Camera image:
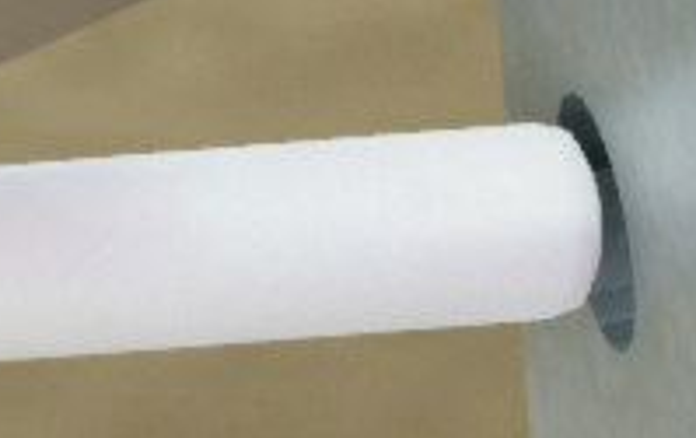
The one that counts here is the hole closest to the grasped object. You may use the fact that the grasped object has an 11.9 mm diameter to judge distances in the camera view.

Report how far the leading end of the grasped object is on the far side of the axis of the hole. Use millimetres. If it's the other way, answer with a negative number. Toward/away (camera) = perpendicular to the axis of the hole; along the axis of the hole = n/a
-2
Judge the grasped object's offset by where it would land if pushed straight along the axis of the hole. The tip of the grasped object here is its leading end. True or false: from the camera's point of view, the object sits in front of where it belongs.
True
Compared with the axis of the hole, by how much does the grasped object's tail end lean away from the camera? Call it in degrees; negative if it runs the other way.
-6.4
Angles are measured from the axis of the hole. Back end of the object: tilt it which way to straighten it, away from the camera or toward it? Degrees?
Away from the camera, 6.4°
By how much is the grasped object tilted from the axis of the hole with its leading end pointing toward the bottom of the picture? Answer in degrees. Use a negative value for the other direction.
+6.7
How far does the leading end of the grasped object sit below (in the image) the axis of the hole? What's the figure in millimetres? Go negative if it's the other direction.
0
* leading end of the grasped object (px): (579, 218)
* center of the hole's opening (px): (595, 222)
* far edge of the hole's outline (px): (567, 228)
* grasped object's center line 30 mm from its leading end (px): (108, 255)
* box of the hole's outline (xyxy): [557, 93, 635, 351]
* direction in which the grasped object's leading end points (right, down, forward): [0.96, -0.08, 0.27]
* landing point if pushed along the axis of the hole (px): (600, 213)
